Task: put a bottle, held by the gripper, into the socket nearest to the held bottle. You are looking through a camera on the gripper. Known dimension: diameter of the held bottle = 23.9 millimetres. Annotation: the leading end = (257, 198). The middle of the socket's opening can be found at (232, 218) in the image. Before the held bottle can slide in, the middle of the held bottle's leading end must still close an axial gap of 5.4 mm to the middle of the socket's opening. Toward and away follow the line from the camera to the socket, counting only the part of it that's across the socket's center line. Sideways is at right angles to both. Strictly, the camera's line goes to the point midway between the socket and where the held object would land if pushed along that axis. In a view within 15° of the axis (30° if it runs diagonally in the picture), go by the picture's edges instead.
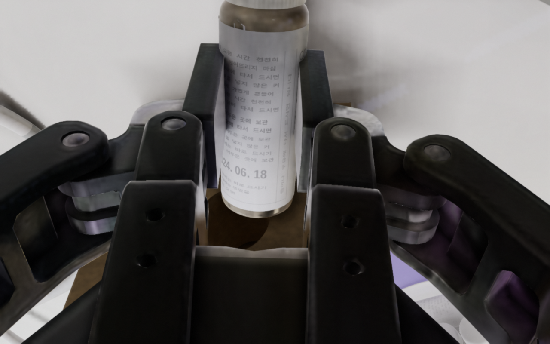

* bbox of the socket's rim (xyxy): [195, 187, 270, 253]
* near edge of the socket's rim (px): (244, 249)
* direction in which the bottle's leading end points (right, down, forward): [-0.05, 0.83, 0.55]
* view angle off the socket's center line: 34°
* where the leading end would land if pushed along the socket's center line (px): (260, 206)
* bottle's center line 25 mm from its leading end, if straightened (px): (240, 151)
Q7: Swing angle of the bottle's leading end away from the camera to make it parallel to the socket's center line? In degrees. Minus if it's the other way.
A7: +15
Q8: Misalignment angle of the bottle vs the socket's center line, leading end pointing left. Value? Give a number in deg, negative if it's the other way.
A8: +18
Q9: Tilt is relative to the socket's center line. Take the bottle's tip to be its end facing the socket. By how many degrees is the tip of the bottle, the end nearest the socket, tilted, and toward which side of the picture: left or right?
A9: 18° to the left
